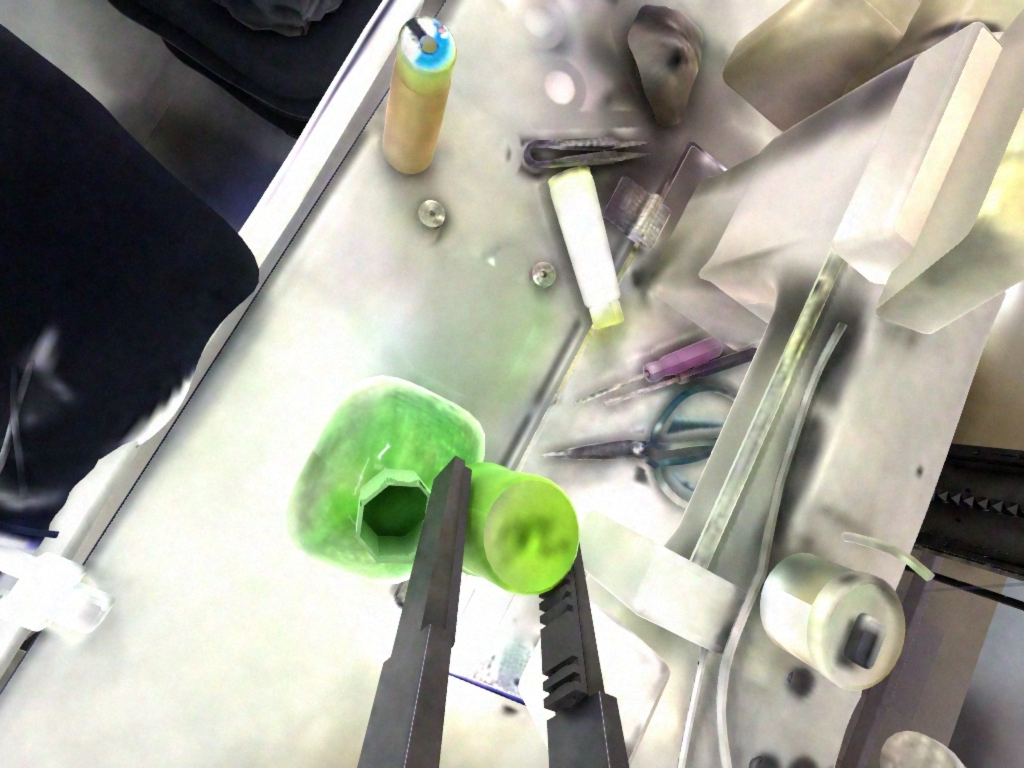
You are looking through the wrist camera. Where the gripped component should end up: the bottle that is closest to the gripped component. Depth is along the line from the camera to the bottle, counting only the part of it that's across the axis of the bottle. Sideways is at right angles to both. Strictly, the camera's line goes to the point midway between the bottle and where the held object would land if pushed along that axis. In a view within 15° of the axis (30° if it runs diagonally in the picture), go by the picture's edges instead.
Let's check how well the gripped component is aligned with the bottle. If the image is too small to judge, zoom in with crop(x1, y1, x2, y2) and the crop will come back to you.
crop(240, 340, 610, 710)
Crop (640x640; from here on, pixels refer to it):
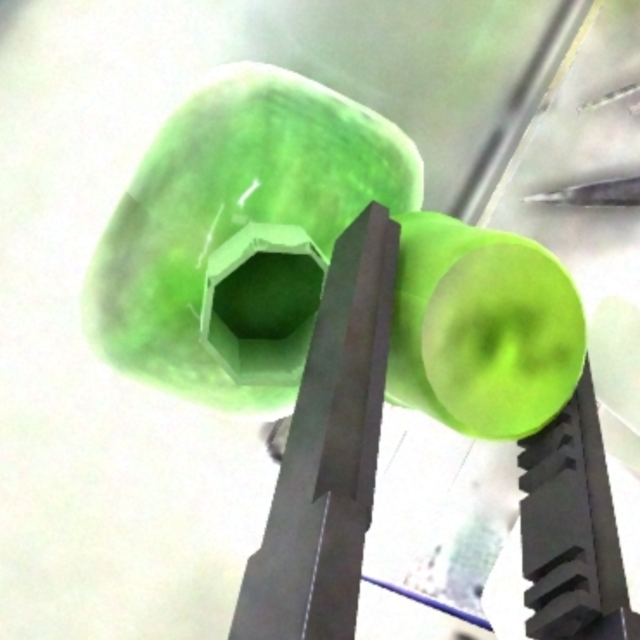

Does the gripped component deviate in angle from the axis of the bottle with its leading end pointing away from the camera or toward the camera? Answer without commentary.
Away

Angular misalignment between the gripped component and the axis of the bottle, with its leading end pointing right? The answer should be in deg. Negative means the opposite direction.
-14
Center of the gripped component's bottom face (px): [420, 306]
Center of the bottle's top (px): [276, 315]
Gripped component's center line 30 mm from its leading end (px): [494, 320]
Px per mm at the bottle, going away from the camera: 4.7
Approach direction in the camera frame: [-0.29, 0.00, 0.96]
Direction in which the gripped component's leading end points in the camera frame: [-0.46, 0.16, 0.87]
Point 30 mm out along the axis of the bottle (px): [289, 362]
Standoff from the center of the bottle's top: 16.2 mm
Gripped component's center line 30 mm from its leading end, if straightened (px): [463, 354]
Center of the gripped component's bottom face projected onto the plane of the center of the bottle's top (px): [402, 287]
